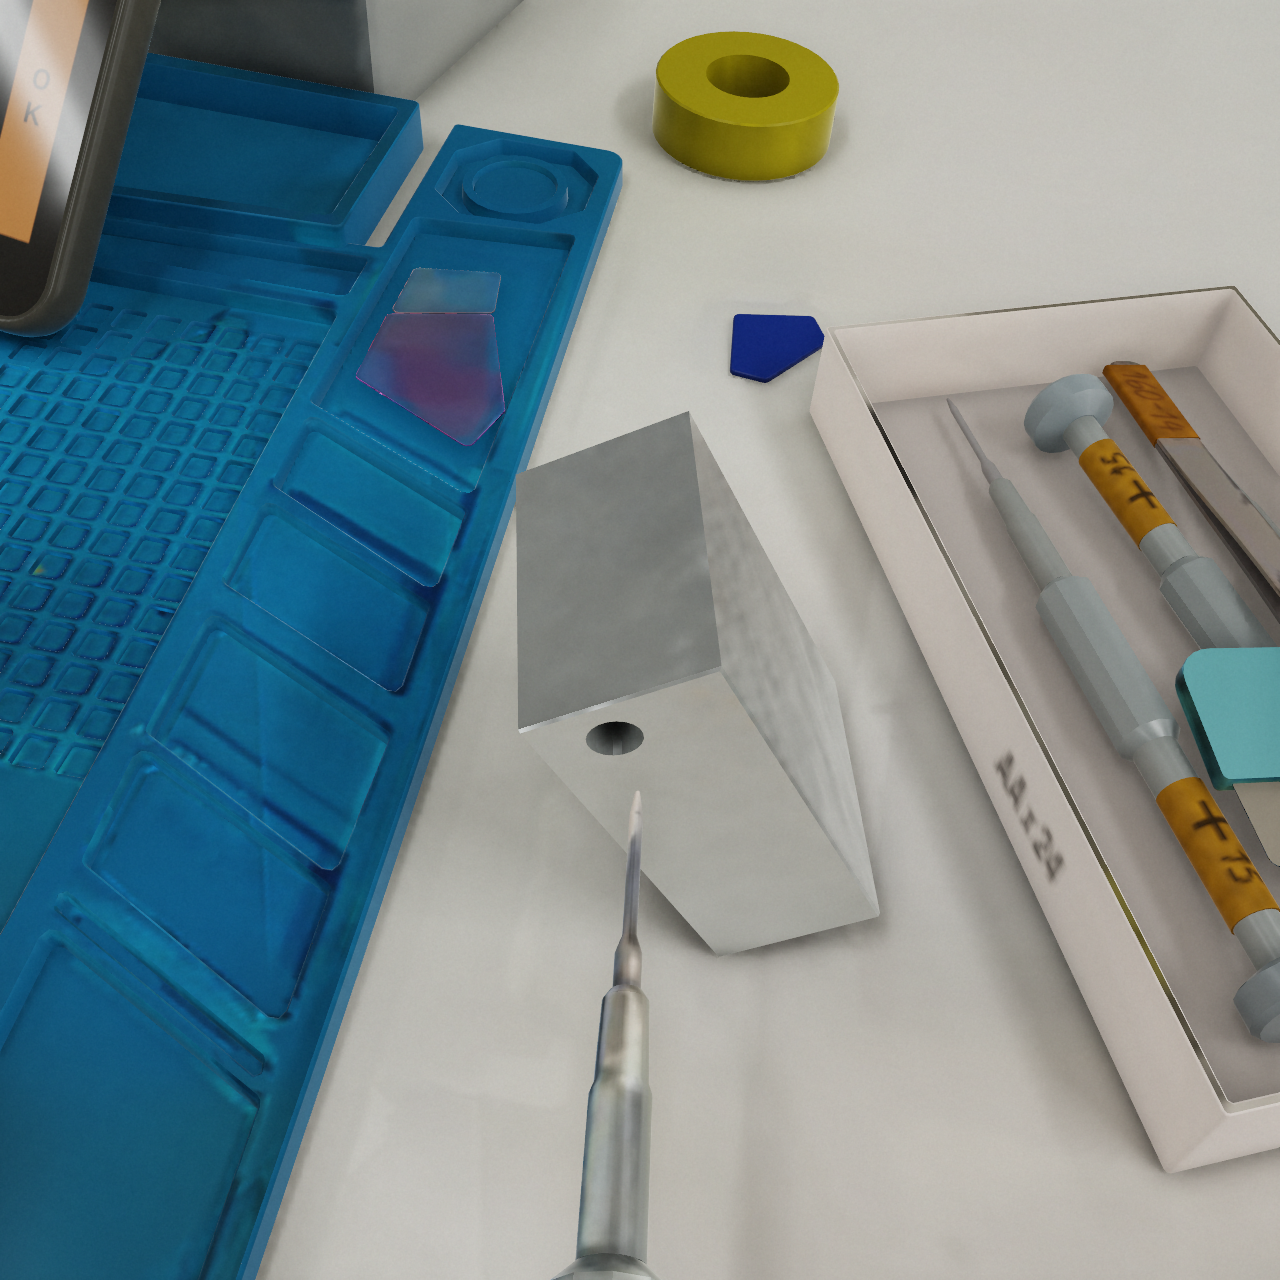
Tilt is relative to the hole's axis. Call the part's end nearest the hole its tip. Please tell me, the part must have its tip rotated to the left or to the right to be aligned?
To the left.
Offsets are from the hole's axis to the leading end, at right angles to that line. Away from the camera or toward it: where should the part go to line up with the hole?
Away from it
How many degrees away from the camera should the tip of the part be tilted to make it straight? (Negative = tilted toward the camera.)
-2°
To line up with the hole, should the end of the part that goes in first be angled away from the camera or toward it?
toward
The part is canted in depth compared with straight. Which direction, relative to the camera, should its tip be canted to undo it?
Toward the camera
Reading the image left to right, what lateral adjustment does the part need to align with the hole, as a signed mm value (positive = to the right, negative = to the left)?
-2 mm
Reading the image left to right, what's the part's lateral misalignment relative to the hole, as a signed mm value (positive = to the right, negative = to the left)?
+2 mm
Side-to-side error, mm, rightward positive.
2 mm
